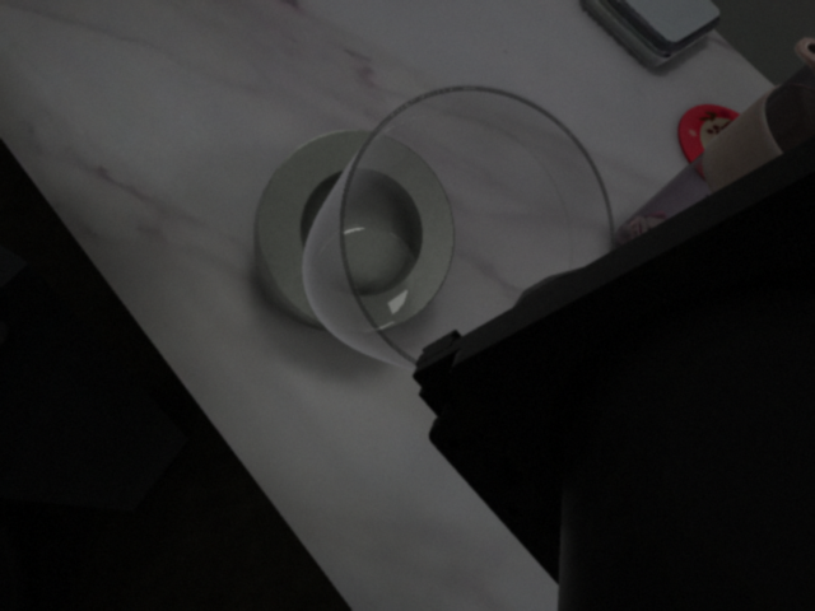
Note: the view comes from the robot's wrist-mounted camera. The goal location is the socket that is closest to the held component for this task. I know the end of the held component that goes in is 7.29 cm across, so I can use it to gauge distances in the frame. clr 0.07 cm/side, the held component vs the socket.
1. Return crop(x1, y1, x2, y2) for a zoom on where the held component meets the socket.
crop(270, 110, 660, 500)
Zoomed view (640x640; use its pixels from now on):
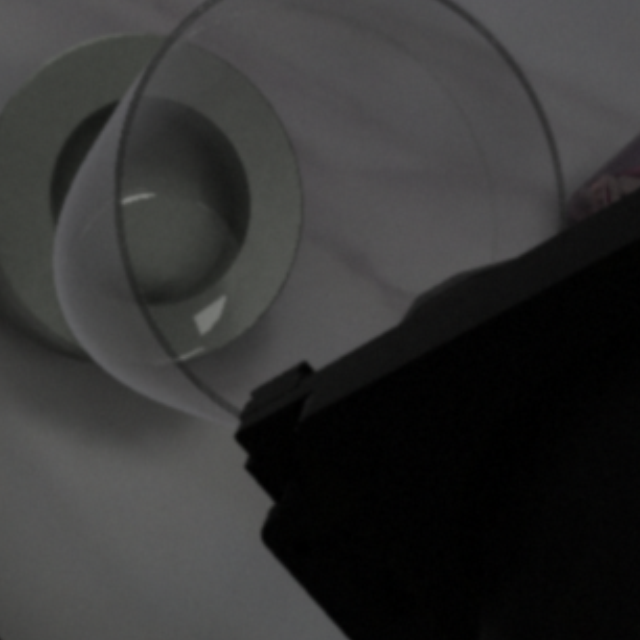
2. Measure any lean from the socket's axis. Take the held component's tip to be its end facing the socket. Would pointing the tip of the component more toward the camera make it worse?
No
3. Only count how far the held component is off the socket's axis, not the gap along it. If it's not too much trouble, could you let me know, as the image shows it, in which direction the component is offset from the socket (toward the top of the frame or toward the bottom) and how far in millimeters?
Toward the bottom of the frame, 25.6 mm
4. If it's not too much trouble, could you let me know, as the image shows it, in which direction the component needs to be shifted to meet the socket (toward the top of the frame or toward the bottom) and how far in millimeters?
Toward the top of the frame, 25.6 mm
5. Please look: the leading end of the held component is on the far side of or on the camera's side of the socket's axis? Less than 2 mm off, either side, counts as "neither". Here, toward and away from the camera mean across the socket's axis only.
camera's side
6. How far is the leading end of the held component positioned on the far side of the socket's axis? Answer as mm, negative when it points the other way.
-7.3
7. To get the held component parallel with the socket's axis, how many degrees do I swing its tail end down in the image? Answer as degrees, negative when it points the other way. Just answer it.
4
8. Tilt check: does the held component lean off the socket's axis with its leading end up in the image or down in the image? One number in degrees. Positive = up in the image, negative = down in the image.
-4
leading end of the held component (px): [156, 276]
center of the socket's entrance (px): [154, 201]
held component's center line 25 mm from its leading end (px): [174, 269]
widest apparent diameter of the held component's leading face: 181 px
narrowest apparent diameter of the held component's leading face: 175 px
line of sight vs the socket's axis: 18°
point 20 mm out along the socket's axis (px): [172, 195]
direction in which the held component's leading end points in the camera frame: [-0.30, 0.03, 0.95]
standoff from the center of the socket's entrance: 7.9 mm
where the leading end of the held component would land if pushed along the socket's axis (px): [149, 276]
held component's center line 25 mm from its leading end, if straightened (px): [180, 274]
